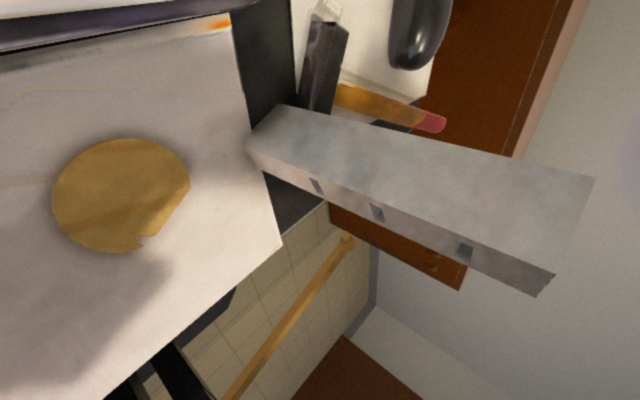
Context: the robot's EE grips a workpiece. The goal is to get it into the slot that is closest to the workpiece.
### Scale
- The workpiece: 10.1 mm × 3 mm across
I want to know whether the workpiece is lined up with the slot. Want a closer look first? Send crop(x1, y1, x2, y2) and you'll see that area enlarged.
crop(270, 160, 450, 340)
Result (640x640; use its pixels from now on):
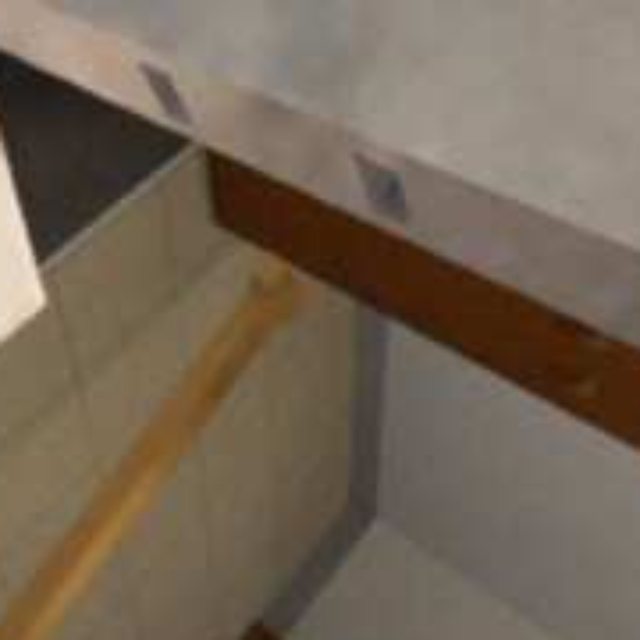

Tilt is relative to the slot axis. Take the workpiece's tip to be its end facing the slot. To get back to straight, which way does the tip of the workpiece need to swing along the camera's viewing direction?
Away from the camera

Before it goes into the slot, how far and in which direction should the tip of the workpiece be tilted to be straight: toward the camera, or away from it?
4° away from the camera

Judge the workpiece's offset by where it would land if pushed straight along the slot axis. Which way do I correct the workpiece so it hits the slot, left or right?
right

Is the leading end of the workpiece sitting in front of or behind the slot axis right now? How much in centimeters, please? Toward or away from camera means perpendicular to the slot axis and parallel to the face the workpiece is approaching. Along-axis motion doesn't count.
0.06 cm in front
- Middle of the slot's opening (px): (383, 191)
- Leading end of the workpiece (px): (290, 275)
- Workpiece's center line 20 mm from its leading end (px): (184, 417)
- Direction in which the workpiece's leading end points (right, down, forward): [0.61, -0.75, 0.24]
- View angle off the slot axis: 68°
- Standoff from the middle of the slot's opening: 1.54 cm
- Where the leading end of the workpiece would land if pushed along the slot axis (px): (361, 174)
